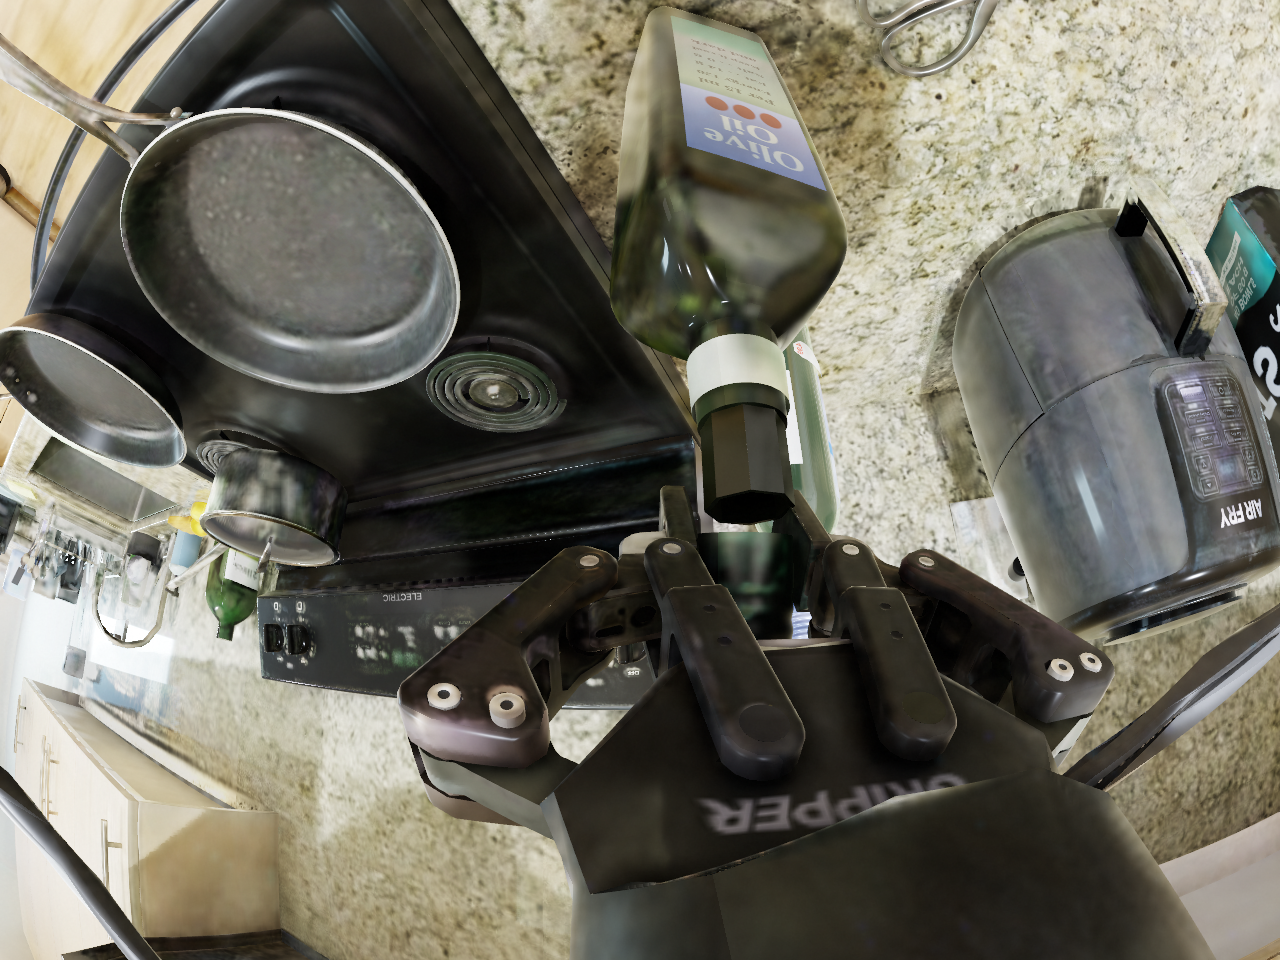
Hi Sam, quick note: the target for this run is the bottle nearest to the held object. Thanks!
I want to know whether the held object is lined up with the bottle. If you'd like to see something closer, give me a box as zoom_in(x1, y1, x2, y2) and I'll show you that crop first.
zoom_in(660, 440, 870, 650)
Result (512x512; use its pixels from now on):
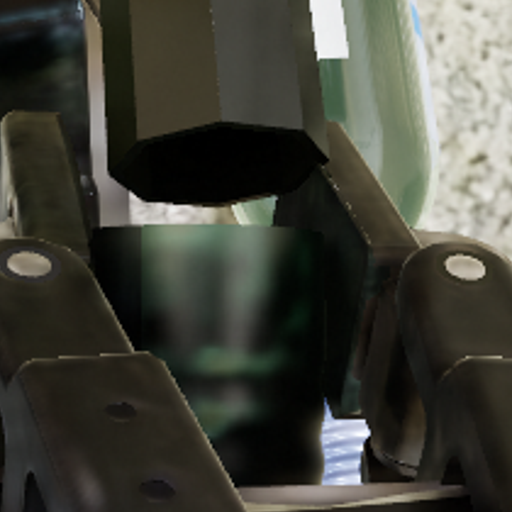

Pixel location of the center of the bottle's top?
(218, 167)

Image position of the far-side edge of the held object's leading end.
(196, 249)

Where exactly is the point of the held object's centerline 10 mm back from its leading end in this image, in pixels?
(191, 324)

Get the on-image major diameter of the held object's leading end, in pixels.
265 px

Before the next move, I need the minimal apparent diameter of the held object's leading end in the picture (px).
26 px

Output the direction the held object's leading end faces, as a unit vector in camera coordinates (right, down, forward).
[0.03, -0.98, 0.20]

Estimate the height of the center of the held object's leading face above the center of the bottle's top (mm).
7 mm

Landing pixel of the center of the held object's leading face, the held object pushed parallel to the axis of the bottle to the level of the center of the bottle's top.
(188, 182)

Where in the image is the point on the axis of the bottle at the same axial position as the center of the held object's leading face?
(222, 224)

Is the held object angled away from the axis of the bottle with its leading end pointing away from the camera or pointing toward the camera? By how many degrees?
Toward, 14°

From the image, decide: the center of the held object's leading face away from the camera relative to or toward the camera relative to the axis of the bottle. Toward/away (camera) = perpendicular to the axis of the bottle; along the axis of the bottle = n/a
Away

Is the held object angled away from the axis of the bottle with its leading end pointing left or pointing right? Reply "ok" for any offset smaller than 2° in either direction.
Right

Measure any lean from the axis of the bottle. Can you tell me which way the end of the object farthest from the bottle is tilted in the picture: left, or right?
Left

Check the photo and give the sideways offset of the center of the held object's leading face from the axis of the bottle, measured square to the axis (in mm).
5 mm
